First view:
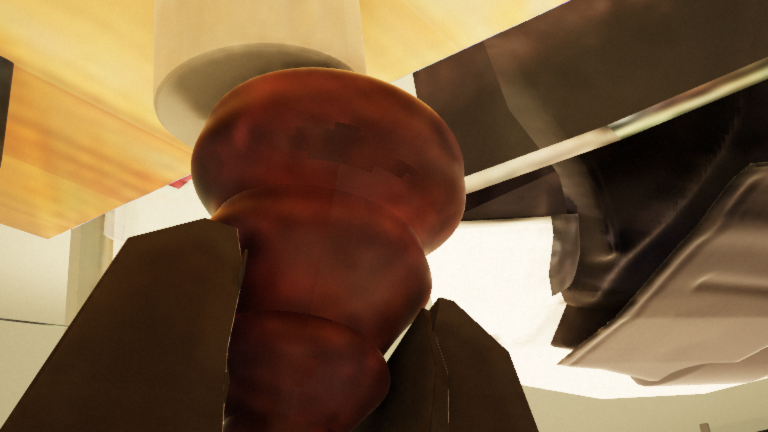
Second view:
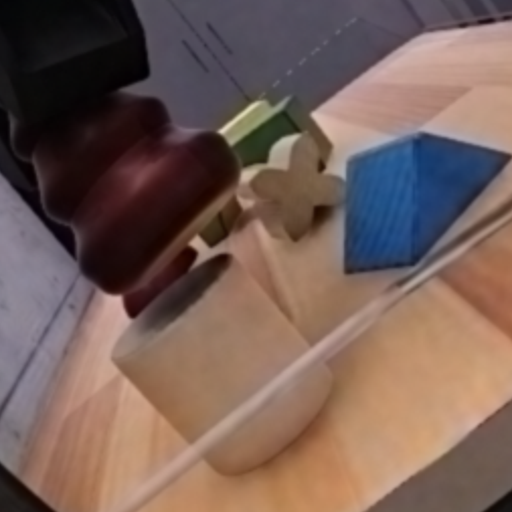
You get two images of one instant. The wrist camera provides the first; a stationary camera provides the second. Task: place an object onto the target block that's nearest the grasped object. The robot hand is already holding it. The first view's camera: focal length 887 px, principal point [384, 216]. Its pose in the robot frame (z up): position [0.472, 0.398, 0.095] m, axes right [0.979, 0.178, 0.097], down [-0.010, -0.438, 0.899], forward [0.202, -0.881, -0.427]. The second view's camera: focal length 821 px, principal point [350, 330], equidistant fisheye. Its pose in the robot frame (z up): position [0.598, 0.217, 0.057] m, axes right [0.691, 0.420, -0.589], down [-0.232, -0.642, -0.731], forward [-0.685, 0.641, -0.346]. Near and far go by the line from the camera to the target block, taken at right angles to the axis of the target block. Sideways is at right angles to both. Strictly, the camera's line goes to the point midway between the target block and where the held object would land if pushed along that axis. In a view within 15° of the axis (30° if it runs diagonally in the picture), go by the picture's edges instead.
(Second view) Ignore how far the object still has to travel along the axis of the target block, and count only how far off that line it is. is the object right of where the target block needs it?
yes

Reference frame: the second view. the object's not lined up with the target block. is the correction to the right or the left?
to the left

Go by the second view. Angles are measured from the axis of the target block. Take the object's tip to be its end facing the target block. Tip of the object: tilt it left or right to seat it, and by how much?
Left by 5°

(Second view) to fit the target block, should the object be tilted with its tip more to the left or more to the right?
left

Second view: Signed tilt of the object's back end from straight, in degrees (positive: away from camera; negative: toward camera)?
+13°

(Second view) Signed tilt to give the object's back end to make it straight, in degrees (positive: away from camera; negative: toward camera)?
-13°
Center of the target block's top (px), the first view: [263, 111]
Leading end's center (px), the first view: [337, 138]
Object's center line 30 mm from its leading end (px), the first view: [296, 358]
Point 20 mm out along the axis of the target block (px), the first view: [269, 248]
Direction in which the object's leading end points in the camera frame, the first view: [0.12, -0.85, 0.52]
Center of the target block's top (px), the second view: [168, 303]
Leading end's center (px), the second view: [185, 238]
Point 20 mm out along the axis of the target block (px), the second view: [94, 217]
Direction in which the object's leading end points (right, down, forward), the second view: [0.71, 0.70, 0.13]
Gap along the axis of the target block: 7.3 mm
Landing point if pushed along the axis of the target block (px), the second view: [212, 270]
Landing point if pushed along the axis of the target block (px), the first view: [333, 89]

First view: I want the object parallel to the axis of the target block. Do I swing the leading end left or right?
Left

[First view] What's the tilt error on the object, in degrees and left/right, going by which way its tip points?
13° right
